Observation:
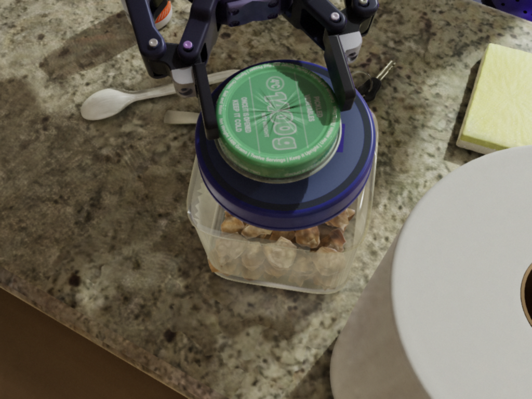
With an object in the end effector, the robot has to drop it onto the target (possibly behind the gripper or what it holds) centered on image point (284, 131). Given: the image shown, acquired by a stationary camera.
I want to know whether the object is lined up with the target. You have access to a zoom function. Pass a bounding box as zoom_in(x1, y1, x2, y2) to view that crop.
zoom_in(140, 0, 460, 320)
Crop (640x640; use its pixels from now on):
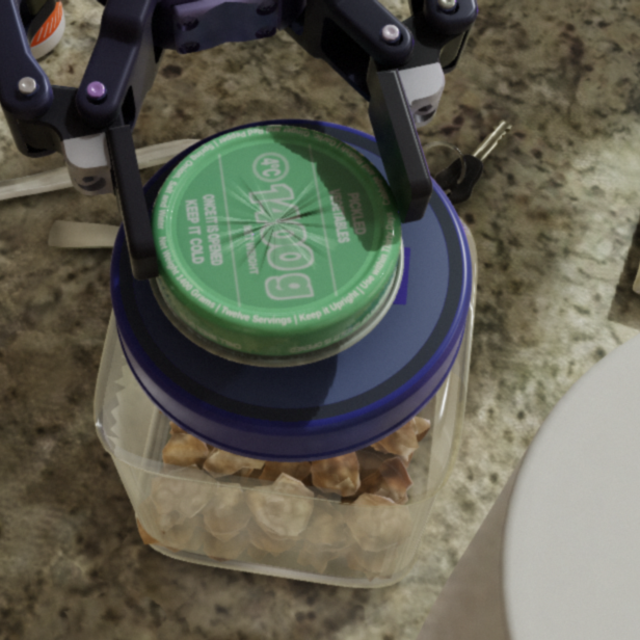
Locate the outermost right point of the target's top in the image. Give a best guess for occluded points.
(471, 260)
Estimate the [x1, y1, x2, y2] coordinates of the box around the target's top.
[111, 116, 470, 429]
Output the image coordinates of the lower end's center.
(275, 254)
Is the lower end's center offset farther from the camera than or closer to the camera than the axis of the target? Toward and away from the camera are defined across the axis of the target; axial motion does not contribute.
Closer
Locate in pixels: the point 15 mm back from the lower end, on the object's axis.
(275, 224)
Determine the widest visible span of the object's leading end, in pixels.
257 px
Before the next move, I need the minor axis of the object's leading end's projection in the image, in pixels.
216 px
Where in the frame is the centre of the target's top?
(289, 263)
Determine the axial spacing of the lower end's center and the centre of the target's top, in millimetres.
22.9 mm
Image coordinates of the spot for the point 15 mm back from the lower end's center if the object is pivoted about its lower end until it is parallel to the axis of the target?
(274, 226)
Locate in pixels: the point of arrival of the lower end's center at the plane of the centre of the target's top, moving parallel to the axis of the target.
(275, 292)
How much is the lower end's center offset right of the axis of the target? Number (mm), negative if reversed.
-4.5
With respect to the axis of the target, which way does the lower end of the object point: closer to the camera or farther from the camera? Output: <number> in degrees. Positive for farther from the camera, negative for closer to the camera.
-2
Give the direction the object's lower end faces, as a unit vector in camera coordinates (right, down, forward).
[0.01, 0.43, 0.90]
